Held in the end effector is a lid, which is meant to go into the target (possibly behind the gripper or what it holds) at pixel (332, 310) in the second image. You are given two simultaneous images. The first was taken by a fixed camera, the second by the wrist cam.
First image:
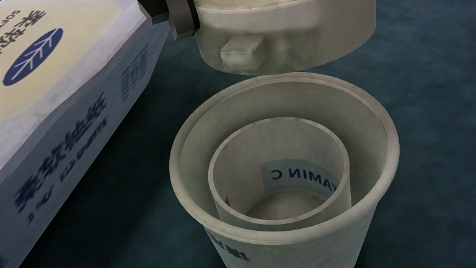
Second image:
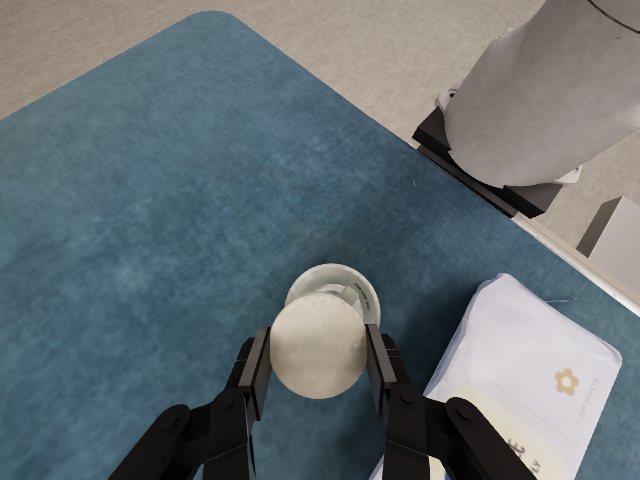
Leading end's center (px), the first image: (285, 34)
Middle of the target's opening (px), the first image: (279, 142)
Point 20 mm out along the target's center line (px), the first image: (271, 94)
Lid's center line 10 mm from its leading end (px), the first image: (280, 2)
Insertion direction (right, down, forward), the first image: [0.17, 0.70, 0.69]
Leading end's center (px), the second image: (318, 334)
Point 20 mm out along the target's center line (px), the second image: (334, 310)
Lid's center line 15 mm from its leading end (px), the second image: (318, 343)
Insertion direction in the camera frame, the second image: [-0.02, 0.30, 0.95]
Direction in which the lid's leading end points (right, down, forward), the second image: [0.01, 0.10, 0.99]
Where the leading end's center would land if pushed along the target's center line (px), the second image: (318, 331)
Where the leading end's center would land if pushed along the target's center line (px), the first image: (295, 104)

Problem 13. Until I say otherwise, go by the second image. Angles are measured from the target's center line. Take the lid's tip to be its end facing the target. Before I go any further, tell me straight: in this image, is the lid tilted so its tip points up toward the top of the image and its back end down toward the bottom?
Yes

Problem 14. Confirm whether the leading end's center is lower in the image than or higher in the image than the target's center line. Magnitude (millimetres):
Lower, 14.3 mm

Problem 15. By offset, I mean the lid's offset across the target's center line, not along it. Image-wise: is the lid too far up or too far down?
Too far down

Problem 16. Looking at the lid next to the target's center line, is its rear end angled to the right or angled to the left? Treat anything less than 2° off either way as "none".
none

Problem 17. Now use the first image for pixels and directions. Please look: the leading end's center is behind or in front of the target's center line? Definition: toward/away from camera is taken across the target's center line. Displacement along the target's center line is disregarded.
Behind

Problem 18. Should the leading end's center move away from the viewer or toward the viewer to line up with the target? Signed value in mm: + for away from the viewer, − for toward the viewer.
-16.6
